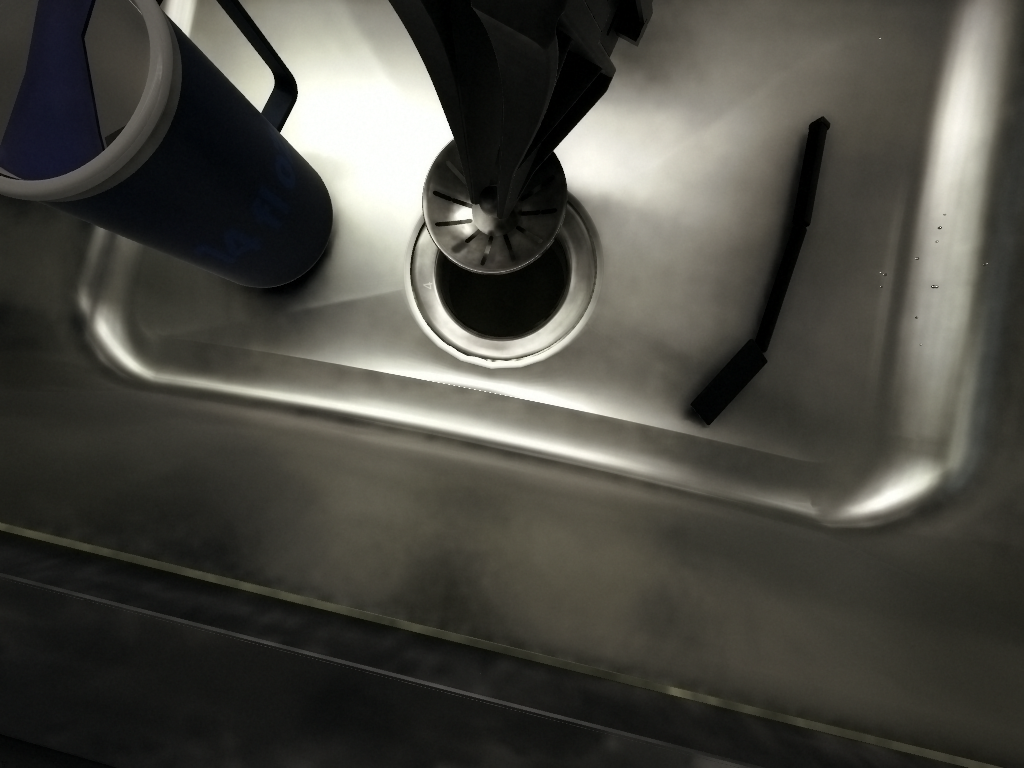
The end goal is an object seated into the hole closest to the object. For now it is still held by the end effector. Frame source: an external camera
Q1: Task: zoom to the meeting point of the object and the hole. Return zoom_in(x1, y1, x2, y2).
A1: zoom_in(230, 0, 760, 530)
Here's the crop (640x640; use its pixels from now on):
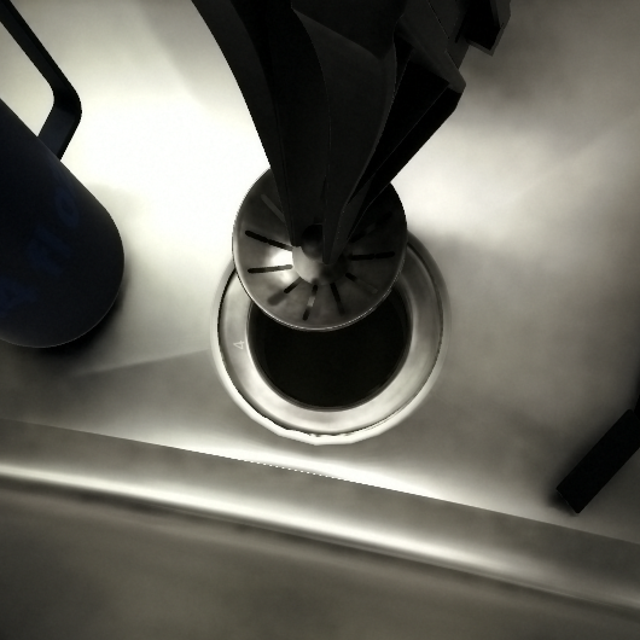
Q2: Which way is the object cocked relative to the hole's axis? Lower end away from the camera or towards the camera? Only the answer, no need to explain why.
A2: away
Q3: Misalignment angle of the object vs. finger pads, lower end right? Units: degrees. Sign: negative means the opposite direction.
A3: 2
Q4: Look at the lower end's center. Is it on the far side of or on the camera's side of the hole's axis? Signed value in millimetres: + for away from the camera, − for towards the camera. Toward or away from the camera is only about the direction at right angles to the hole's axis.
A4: 31.8
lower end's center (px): (322,256)
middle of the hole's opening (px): (328,323)
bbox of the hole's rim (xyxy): [213, 209, 446, 439]
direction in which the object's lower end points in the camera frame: [0.10, -0.04, 0.99]
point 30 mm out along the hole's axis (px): (321,299)
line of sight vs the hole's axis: 21°
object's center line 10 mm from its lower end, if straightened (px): (320,245)
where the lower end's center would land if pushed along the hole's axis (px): (323,262)
